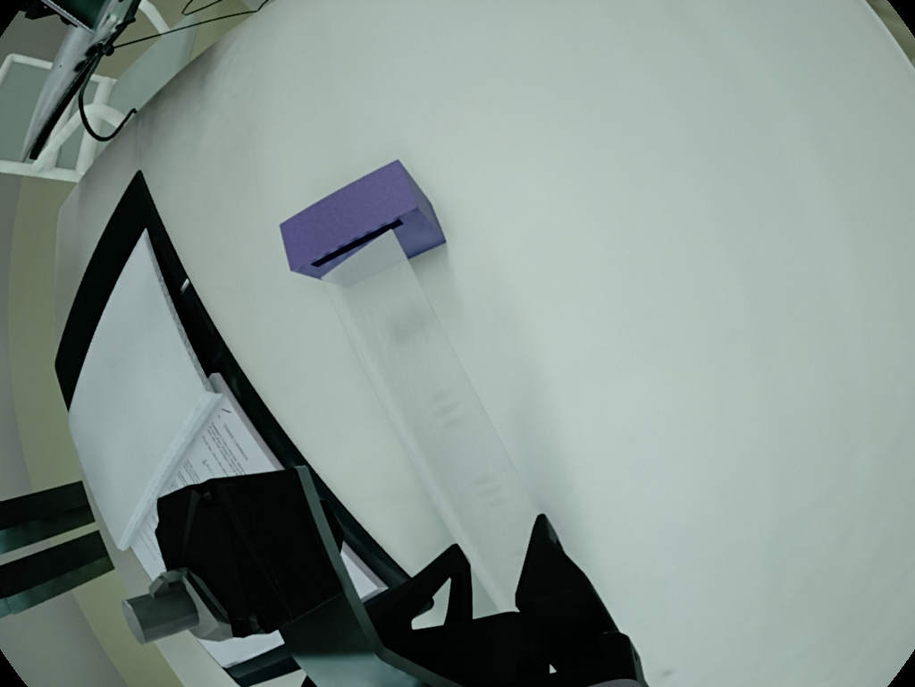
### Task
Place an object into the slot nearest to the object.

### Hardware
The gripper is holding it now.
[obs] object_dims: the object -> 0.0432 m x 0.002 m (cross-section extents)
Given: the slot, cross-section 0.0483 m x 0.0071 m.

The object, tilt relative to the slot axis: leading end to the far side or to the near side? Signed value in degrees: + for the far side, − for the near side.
+1

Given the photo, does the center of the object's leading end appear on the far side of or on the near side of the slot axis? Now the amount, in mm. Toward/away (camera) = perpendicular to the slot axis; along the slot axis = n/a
6 mm to the far side

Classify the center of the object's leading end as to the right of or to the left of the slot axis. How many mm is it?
2 mm left

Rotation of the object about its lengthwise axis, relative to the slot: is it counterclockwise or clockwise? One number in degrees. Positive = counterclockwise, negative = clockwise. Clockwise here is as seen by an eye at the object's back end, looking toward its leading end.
+4

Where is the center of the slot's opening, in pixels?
(355, 244)

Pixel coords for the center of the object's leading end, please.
(355, 254)

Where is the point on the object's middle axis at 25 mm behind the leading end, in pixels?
(376, 299)

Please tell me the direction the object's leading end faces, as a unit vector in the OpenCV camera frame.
[-0.46, -0.89, 0.07]

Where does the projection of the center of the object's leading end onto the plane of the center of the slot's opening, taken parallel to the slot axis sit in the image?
(353, 249)

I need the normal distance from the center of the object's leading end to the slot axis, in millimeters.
6
